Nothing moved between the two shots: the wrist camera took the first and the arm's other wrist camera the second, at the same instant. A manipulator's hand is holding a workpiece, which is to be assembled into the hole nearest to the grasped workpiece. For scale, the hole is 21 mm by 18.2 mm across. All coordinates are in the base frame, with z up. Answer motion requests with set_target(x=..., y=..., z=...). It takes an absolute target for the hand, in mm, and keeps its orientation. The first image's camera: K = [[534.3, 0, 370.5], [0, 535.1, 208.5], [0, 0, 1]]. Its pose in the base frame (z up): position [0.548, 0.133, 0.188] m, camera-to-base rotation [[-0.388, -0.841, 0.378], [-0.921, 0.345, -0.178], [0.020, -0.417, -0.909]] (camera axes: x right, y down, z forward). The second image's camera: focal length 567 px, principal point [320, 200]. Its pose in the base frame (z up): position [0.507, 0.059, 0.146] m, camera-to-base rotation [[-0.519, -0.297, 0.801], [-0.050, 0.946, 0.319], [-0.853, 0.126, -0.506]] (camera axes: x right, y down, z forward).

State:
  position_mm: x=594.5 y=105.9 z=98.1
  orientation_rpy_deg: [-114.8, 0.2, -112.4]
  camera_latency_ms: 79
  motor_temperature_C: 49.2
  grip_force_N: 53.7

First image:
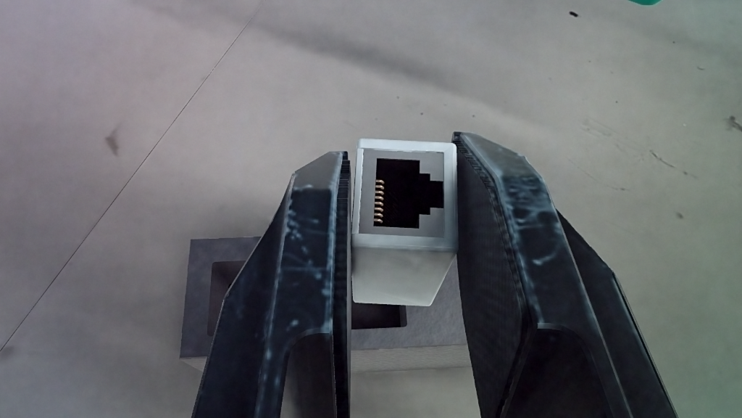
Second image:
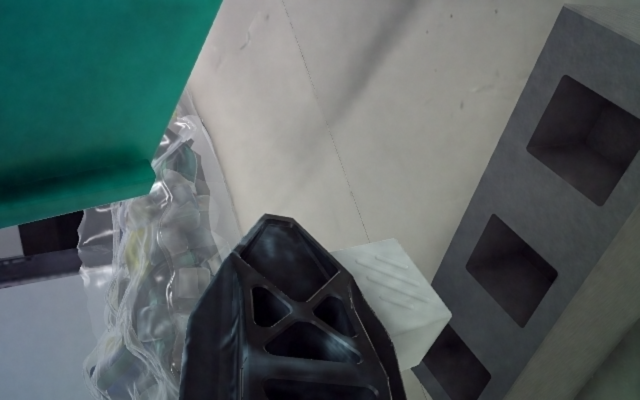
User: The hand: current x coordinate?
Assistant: 594.5

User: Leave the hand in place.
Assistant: set_target(x=594.5, y=105.9, z=98.1)
